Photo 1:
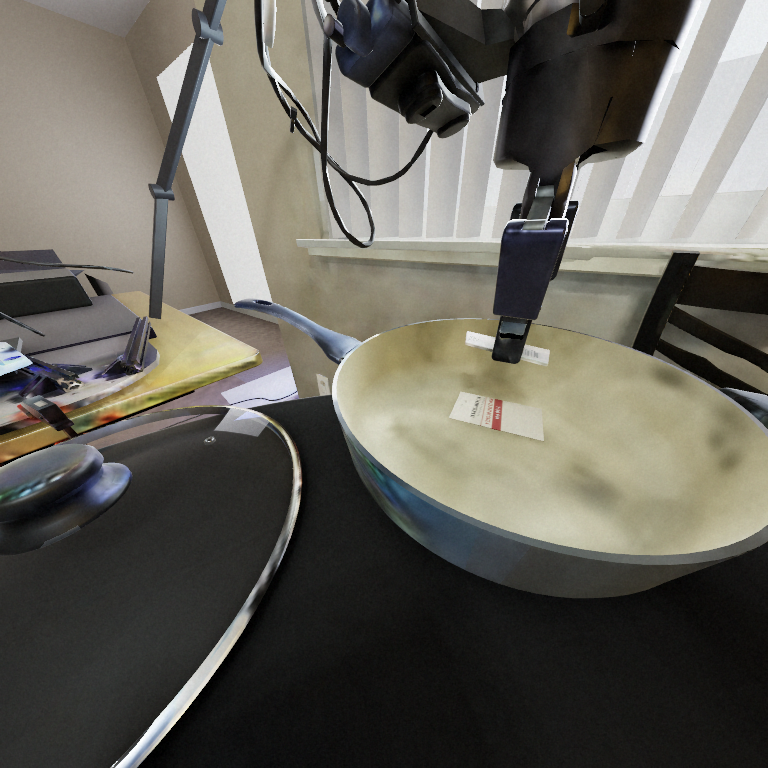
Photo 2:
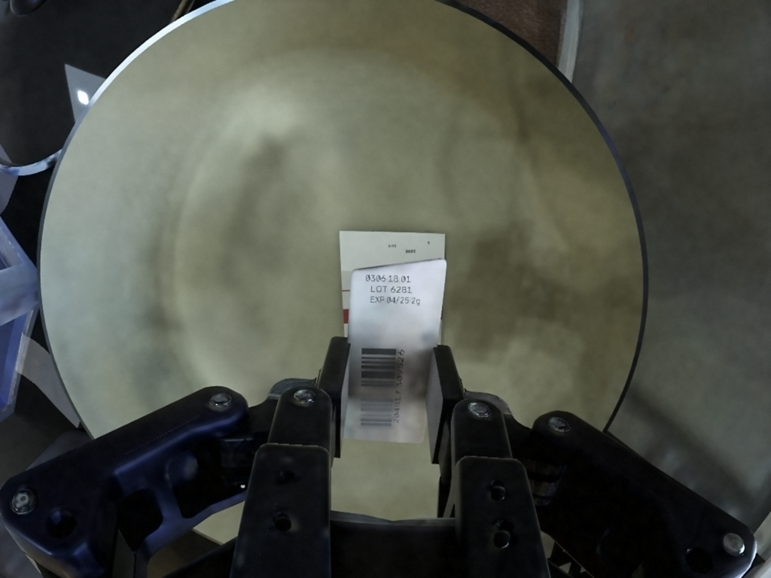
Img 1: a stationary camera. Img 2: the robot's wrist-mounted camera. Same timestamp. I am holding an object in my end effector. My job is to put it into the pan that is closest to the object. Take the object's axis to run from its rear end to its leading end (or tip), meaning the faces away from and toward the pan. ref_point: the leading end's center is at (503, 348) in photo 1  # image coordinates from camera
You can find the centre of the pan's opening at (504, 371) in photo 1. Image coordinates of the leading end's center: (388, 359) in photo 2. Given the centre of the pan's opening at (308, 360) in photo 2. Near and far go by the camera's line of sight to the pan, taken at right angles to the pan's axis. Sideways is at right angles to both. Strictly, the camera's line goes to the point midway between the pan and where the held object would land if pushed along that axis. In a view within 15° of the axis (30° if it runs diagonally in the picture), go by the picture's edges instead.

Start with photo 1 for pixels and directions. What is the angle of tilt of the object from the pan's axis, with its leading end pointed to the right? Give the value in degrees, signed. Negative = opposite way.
-5
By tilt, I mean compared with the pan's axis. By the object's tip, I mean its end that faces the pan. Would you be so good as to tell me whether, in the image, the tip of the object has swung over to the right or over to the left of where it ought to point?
It has swung 5° over to the left.
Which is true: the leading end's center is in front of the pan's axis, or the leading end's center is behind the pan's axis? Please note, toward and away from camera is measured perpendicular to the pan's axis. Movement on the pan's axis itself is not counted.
Behind
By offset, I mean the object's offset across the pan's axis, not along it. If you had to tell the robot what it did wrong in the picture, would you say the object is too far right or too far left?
I'd say it's too far left.
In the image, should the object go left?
No
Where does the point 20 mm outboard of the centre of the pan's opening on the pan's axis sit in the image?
(510, 348)
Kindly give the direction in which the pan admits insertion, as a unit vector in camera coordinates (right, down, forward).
[0.03, 0.85, 0.53]
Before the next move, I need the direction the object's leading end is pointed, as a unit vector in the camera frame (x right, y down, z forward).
[-0.05, 0.83, 0.56]
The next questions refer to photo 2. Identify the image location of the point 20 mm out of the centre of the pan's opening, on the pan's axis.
(297, 388)
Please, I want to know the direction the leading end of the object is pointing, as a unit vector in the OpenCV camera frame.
[-0.02, -0.35, 0.94]
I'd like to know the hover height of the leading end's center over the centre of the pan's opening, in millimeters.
7
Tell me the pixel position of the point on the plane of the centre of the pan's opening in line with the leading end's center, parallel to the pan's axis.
(388, 350)
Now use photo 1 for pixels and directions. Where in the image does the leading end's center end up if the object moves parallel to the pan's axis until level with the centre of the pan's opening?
(501, 356)
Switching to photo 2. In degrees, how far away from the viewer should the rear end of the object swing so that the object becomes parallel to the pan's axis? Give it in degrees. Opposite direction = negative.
-5
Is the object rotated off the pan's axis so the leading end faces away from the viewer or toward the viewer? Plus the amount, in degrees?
5 degrees toward
